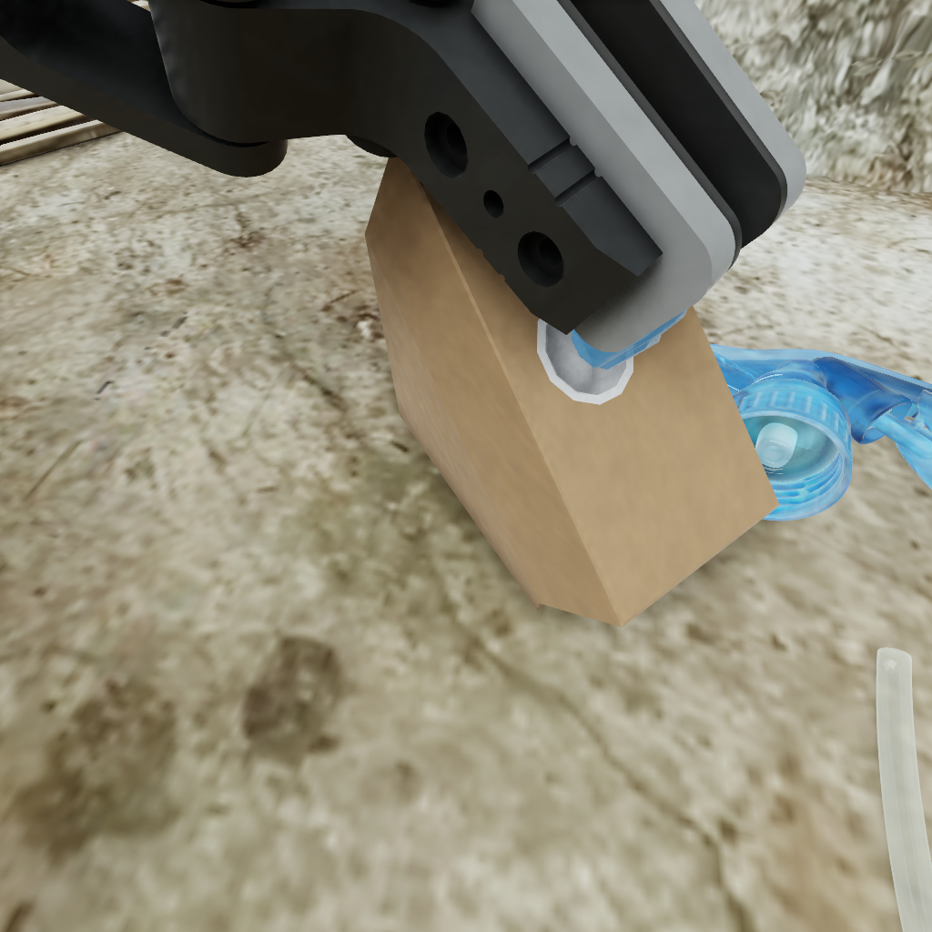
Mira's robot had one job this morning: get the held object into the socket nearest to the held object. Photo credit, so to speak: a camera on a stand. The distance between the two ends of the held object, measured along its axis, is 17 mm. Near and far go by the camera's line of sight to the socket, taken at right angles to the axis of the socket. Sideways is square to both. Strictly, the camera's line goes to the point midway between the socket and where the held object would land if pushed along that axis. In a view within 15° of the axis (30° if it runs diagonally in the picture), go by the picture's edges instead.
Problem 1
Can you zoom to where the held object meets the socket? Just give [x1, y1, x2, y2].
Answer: [490, 240, 670, 420]
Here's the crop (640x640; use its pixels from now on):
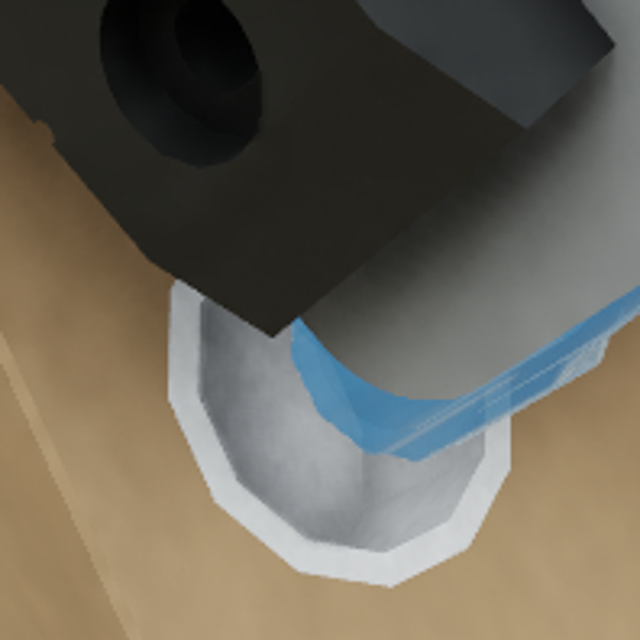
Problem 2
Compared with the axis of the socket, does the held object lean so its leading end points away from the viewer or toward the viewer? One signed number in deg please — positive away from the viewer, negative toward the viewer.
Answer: 0
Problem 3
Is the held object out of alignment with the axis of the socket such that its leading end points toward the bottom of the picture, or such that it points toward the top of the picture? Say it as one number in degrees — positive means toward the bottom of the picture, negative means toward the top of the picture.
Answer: 4
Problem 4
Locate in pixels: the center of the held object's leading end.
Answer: (386,352)
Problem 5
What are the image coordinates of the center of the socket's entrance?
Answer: (347,381)
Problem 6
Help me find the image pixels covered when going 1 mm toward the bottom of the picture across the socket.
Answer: 20.3
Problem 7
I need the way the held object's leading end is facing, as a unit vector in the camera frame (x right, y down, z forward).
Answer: [-0.34, 0.17, 0.93]
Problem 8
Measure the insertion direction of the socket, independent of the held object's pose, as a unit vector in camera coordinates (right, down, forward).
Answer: [-0.37, 0.12, 0.92]
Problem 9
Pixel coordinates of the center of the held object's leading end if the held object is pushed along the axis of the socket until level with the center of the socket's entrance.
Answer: (344,376)
